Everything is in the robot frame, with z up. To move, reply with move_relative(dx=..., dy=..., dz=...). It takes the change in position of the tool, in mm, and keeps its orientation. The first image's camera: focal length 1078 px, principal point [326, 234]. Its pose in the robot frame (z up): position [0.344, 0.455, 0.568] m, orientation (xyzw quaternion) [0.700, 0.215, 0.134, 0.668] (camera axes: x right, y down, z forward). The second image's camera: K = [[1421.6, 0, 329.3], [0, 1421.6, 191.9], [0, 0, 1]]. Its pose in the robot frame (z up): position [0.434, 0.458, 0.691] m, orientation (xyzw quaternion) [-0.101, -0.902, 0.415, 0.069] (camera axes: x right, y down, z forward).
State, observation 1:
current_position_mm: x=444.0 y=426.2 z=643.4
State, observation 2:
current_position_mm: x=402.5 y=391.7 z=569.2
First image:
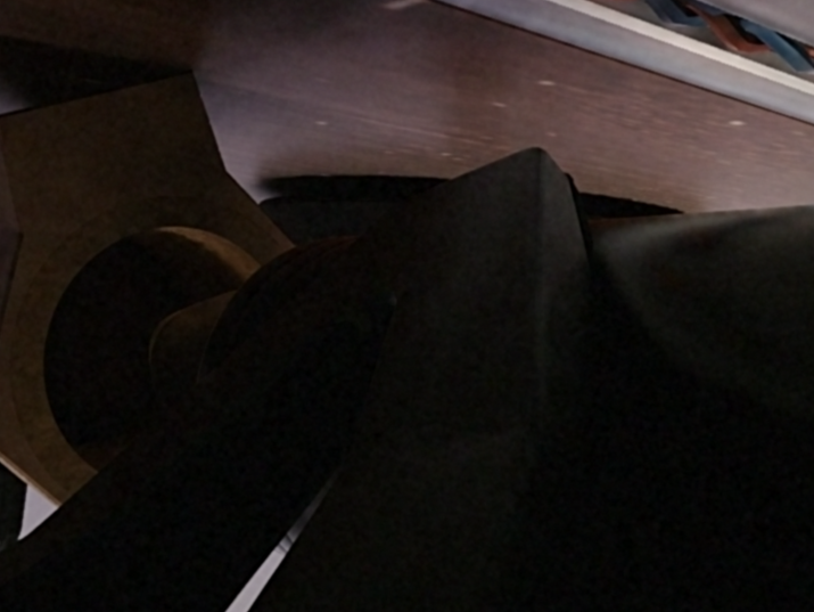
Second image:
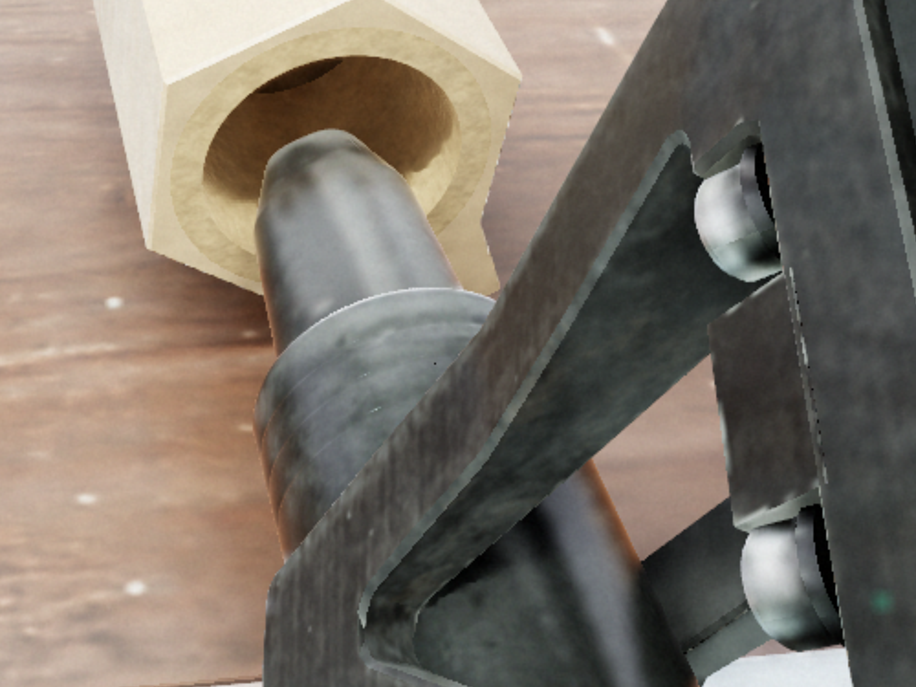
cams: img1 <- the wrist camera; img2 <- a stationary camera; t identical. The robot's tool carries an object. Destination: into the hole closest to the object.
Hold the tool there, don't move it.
move_relative(dx=0.0, dy=0.0, dz=0.0)
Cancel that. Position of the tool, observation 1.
x=444.0 y=426.2 z=643.4
